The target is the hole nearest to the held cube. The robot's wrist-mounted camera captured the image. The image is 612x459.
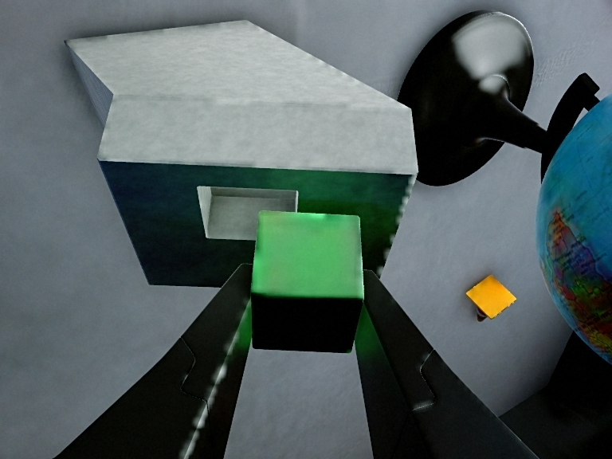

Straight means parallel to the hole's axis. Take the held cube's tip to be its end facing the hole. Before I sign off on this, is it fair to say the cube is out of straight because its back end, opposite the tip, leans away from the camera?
No
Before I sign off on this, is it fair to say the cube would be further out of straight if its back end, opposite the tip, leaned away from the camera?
No
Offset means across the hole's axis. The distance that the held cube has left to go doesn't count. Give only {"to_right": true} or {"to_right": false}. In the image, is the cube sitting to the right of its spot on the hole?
{"to_right": true}
